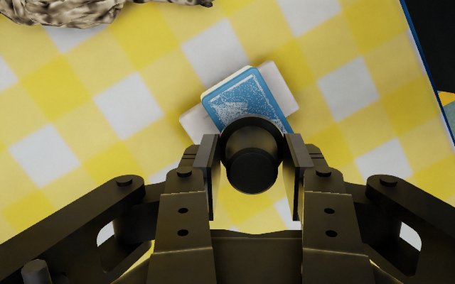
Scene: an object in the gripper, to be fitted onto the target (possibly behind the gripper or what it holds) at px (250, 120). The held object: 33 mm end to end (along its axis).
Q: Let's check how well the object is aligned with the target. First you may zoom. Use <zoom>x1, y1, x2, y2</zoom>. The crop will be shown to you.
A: <zoom>160, 30, 390, 260</zoom>
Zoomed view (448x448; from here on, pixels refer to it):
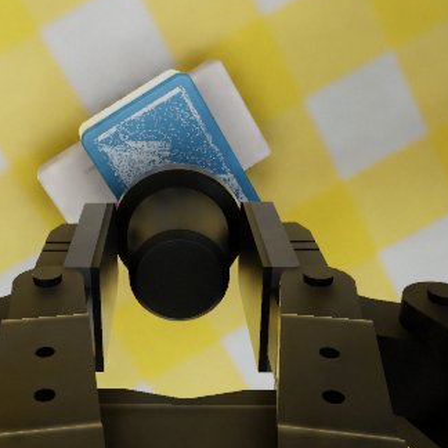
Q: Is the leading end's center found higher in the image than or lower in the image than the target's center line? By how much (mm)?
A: lower, 10.7 mm
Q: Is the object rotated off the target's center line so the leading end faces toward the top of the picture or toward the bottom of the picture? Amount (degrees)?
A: up, 4°
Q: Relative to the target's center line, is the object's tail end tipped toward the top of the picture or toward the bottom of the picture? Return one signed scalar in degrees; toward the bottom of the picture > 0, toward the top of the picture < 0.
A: 4
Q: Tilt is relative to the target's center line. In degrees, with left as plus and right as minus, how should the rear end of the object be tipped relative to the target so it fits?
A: -9°
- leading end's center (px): (177, 223)
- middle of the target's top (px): (175, 175)
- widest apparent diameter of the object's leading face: 127 px
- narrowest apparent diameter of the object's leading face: 118 px
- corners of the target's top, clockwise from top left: (75, 136), (186, 66), (269, 213), (165, 276)
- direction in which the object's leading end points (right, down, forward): [0.05, -0.33, 0.94]
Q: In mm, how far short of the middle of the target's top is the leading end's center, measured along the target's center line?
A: Can't tell exactly from nearly end-on: about 0 to 17 mm. A look from the side would settle it.
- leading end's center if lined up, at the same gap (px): (179, 180)
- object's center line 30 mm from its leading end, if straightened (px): (202, 262)
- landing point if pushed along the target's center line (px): (174, 217)
